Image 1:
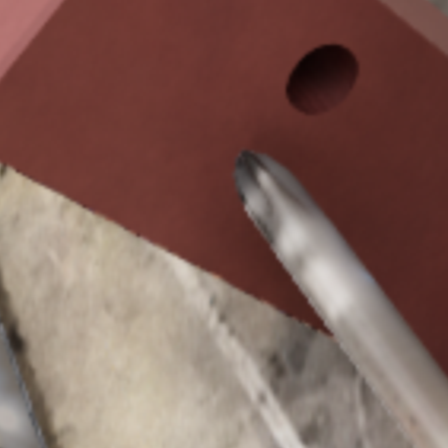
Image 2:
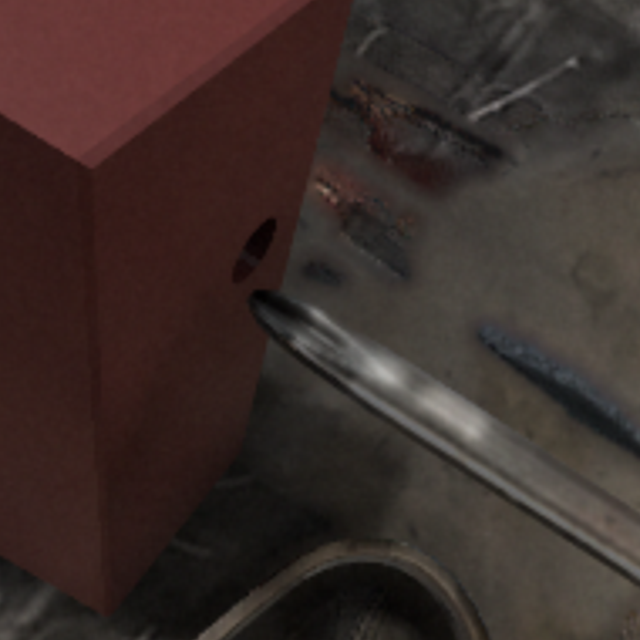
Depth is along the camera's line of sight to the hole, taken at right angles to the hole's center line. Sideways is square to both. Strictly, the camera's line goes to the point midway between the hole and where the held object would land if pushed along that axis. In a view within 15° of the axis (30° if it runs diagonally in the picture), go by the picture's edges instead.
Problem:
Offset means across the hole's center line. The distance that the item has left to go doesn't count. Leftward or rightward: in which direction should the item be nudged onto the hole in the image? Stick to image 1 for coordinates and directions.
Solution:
Rightward

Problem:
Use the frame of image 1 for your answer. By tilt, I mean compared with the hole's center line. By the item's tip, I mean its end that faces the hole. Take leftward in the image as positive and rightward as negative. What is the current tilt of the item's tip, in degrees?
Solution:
-2°

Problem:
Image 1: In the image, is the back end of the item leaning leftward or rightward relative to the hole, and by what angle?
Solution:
Leftward, 2°

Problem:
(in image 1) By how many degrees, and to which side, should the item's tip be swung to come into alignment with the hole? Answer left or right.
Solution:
2 degrees, left
